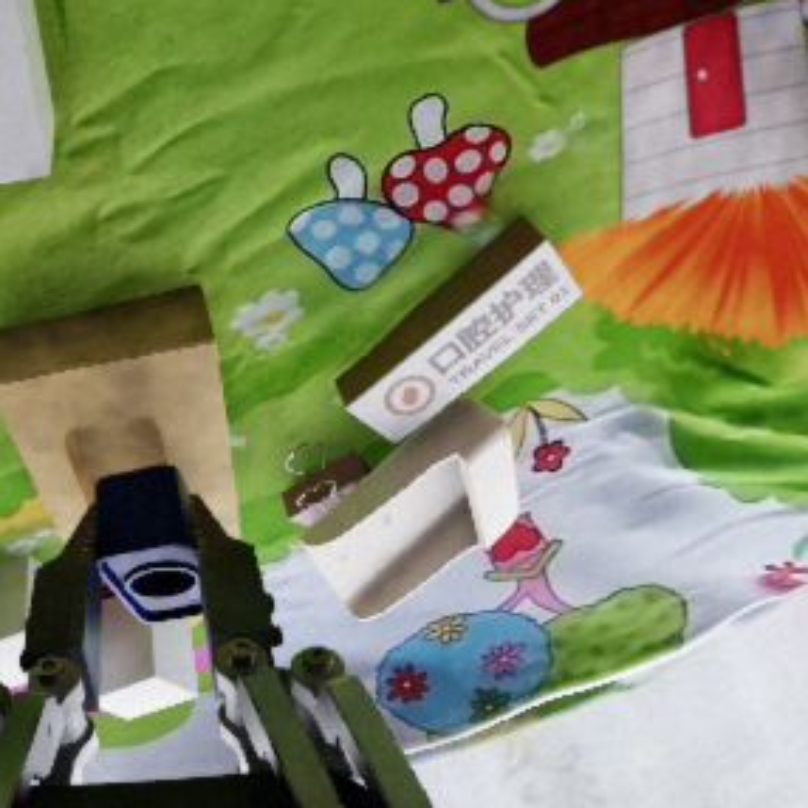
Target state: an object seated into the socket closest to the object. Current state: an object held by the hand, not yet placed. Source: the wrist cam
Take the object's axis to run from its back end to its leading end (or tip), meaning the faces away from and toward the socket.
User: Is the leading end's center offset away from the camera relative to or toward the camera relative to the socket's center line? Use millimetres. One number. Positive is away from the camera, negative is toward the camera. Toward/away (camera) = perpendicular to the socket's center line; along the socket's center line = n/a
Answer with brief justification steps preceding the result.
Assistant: Leading end at [155, 509], socket at [125, 480]
Gap along the axis ≈ 11.8 mm
Pushed straight in, it lands at [152, 477]
Its miss has a component of 0.1 px toward the camera
Scale that way ≈ 2.18 px/mm
Offset = 0.1 / 2.18 = 0.0 mm
Final answer: 0.0
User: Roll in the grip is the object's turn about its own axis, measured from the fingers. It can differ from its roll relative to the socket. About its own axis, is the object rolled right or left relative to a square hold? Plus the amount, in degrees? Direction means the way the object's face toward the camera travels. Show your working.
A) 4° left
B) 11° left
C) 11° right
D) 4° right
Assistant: Across its leading end, its midline runs from [116, 517] to [195, 500]
Square in the fingers, that would run from [114, 513] to [196, 504]
So it's rolled about 11° left
Final answer: B
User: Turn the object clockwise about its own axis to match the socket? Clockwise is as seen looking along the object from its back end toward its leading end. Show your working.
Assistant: Across its leading end, its midline runs from [116, 517] to [195, 500]
Matched to the socket, that would run from [115, 515] to [196, 503]
So it's rolled about 6° counterclockwise
Final answer: Yes
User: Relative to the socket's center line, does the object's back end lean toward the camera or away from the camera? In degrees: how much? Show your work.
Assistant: If it were straight, the object would be seen about 53° from end-on
It's seen about 59° from end-on
Its back end leans 59 - 53 = 6° away from the camera, so its leading end points toward the camera
Final answer: Away, 6°
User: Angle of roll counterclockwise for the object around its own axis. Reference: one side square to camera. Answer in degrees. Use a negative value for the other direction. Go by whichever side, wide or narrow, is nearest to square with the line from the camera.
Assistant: 13
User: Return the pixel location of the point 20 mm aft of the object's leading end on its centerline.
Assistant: [161, 573]
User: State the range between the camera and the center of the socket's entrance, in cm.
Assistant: 19.8 cm
